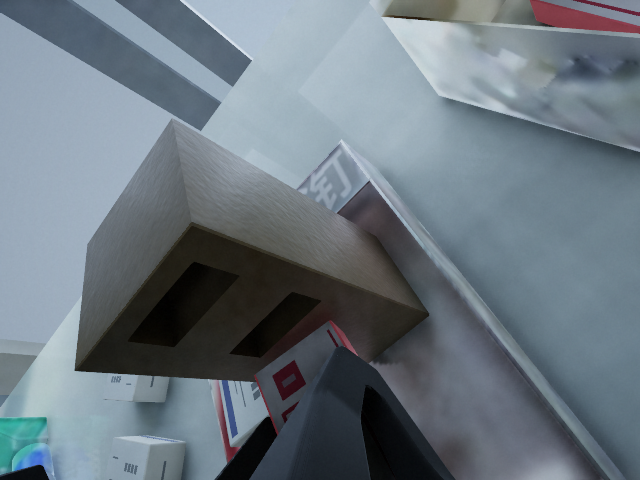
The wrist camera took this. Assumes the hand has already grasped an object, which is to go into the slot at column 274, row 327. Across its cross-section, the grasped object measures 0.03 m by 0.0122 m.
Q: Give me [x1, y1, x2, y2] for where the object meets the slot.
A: [200, 250, 390, 440]
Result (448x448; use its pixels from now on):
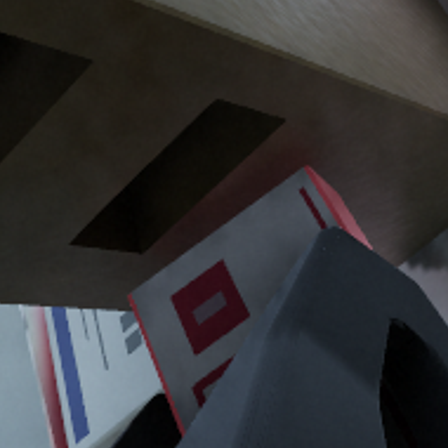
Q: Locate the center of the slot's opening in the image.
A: (176, 182)
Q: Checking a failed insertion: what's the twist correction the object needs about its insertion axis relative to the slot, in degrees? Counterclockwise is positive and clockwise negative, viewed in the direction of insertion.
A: 20°
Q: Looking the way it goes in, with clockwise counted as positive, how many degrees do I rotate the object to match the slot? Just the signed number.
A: -20
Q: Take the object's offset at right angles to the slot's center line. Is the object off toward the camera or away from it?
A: away
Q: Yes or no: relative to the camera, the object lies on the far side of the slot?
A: Yes
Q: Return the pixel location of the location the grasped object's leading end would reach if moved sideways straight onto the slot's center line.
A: (185, 210)
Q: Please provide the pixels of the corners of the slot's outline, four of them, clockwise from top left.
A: (66, 244), (215, 97), (287, 119), (142, 254)
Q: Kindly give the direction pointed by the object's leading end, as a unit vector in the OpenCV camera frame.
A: [-0.45, -0.63, 0.63]
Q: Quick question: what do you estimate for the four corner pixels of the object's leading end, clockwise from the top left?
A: (126, 295), (307, 163), (336, 191), (169, 312)
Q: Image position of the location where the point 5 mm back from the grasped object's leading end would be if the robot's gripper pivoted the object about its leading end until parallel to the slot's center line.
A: (247, 273)
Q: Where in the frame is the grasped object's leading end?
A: (235, 241)
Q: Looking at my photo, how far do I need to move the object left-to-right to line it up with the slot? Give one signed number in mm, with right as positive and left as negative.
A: -4.9 mm
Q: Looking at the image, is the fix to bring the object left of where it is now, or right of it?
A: The fix is to bring it left.
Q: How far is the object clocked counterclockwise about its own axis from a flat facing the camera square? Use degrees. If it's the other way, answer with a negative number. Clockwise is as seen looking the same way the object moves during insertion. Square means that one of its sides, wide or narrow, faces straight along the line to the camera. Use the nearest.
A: 15
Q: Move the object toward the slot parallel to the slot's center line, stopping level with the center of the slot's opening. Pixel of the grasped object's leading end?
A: (226, 215)
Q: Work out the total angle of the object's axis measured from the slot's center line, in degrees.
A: 6
